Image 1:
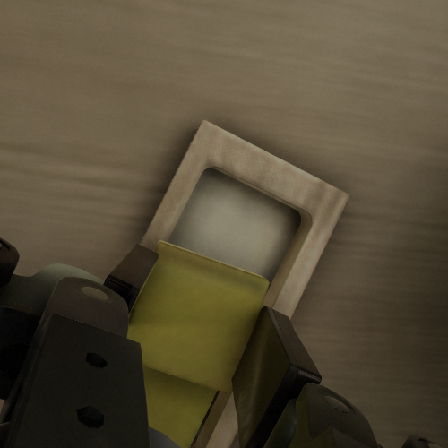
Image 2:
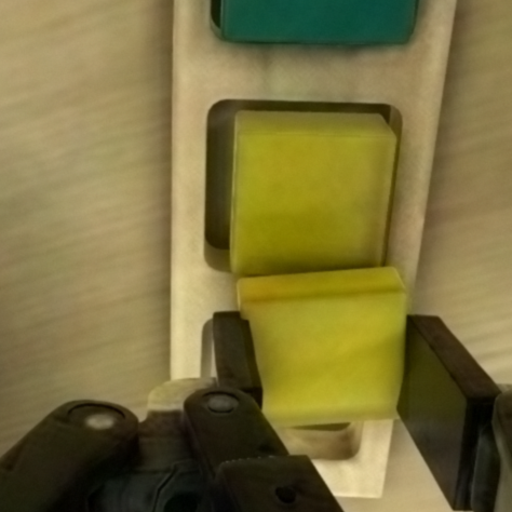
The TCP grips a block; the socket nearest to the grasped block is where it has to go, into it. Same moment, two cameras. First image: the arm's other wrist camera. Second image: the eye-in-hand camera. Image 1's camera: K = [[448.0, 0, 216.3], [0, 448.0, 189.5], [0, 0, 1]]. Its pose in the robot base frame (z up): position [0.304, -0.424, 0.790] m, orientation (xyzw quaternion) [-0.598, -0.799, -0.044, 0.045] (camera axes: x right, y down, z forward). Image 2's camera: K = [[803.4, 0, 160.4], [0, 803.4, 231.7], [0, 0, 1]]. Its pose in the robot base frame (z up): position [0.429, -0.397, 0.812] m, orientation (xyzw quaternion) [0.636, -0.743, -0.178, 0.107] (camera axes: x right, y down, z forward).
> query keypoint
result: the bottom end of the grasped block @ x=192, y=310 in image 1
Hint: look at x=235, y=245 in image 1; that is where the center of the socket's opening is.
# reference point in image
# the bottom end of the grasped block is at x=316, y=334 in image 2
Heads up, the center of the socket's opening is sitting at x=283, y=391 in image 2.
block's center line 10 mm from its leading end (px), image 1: x=194, y=317
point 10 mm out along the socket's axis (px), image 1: x=241, y=249
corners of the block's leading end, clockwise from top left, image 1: x=159, y=239, x=262, y=275, x=226, y=381, x=119, y=345
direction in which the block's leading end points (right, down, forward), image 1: [-0.11, 0.06, 0.99]
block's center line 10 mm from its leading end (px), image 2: x=324, y=362
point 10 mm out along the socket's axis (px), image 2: x=286, y=417
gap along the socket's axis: 9.9 mm
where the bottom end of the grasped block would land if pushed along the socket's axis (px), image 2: x=311, y=311
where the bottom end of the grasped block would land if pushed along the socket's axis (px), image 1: x=190, y=301
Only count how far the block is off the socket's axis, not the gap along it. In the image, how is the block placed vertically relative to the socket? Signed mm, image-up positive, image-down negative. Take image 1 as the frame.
-17.3 mm
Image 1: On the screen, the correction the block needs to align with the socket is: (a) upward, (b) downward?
(a) upward
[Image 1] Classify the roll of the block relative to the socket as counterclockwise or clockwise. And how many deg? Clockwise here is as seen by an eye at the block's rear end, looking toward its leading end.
counterclockwise, 6 deg
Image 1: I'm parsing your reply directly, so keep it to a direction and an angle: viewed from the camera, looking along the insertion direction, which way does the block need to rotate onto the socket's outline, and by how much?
clockwise 6°
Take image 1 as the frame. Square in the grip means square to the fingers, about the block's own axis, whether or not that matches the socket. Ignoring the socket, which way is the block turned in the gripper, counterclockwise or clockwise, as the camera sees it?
It's turned counterclockwise in the gripper.
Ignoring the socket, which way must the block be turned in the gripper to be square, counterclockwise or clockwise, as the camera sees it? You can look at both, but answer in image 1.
It must be turned clockwise in the gripper.
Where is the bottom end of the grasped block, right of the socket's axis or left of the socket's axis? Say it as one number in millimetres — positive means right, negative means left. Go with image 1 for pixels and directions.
-14.2
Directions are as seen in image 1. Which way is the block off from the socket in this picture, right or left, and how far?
Left, 14.2 mm
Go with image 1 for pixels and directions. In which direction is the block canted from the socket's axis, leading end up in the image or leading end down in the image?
down
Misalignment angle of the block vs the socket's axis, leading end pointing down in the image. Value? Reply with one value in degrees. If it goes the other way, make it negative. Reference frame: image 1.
5
